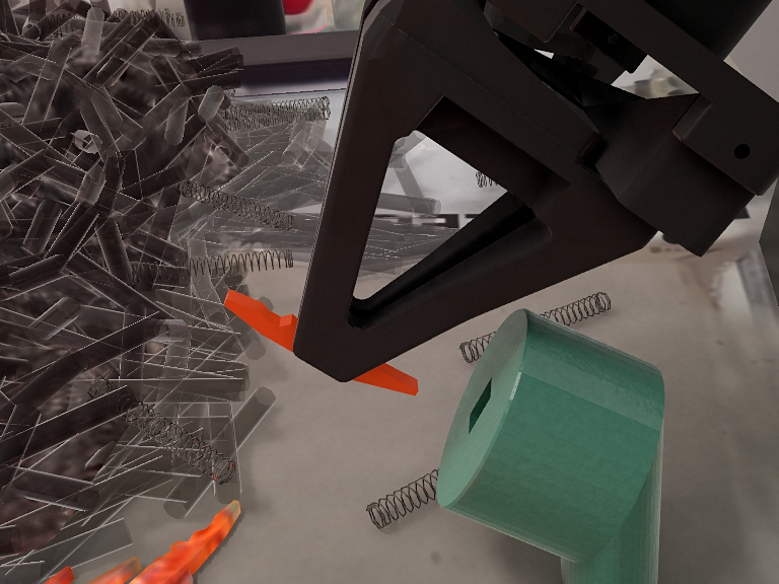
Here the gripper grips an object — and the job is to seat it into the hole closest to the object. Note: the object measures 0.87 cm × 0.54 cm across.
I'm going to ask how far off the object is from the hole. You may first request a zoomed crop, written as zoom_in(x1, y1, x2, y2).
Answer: zoom_in(350, 320, 540, 510)
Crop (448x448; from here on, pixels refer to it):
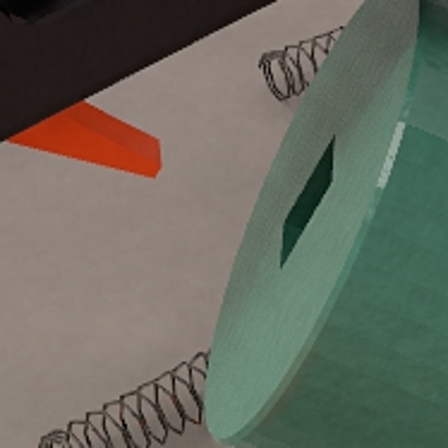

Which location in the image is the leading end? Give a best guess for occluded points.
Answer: [156, 160]

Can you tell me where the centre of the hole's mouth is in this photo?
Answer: [307, 202]

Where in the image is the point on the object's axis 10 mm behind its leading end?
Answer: [66, 116]

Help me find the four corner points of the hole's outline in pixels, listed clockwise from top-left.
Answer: [334, 133], [332, 182], [279, 272], [283, 221]

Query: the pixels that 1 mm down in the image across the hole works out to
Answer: 10.5

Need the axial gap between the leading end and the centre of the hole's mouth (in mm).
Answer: 14.3 mm

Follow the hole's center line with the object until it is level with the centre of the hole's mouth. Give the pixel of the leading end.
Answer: [289, 216]

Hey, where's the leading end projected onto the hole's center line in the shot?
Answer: [171, 145]

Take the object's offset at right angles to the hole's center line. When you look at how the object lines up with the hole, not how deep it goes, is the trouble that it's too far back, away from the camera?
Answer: Yes

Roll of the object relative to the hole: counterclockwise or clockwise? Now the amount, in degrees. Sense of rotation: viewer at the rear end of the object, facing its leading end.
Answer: Counterclockwise, 8°

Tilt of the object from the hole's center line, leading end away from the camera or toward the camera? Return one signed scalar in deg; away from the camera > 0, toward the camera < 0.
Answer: 8

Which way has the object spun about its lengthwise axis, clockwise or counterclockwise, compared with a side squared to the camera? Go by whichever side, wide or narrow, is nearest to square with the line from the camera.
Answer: Clockwise

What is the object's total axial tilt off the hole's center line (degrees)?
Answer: 8°
